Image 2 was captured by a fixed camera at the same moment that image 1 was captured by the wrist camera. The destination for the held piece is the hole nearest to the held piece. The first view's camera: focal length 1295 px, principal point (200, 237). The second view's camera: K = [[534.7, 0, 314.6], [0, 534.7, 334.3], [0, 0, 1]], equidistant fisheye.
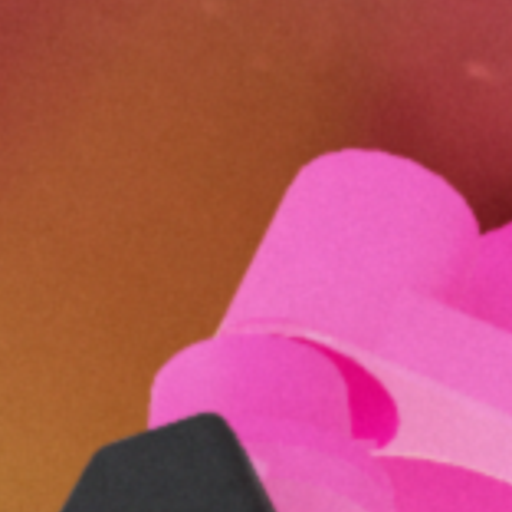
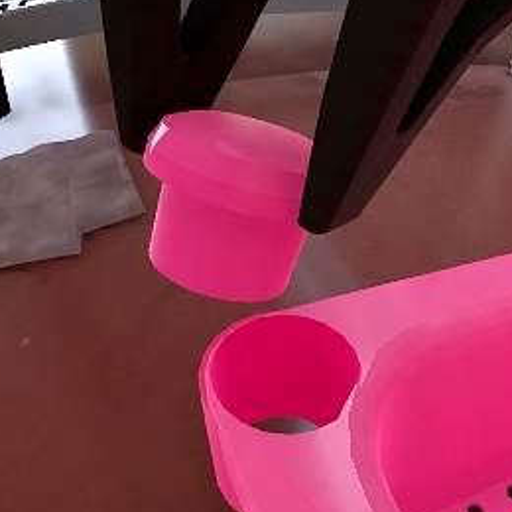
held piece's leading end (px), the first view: (248, 398)
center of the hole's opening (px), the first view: (307, 396)
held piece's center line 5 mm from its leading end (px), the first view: (249, 434)
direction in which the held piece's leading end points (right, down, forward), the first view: [0.01, -0.70, 0.71]
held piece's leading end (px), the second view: (218, 264)
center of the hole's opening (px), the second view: (286, 369)
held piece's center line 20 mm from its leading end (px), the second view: (255, 141)
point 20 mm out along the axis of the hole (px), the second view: (289, 272)
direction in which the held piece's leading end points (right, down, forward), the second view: [-0.32, 0.82, 0.47]
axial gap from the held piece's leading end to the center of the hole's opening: 12.2 mm
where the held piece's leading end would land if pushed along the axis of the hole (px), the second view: (223, 319)
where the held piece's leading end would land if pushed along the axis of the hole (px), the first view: (286, 317)

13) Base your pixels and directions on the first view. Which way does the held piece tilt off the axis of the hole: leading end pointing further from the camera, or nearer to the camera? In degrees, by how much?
further, 10 degrees

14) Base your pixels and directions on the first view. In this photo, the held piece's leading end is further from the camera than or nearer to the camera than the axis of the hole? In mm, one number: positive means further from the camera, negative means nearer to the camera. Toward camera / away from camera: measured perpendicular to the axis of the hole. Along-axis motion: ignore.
-13.8

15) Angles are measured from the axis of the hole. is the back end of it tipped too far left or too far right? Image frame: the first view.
right

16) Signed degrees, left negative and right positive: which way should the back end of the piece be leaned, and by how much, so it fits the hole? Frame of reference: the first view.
-21°

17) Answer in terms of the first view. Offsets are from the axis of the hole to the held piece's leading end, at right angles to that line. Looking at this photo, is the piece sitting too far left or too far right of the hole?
It's sitting too far left.

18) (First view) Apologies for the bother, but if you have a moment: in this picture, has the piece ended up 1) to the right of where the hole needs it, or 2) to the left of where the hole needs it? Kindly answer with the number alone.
2
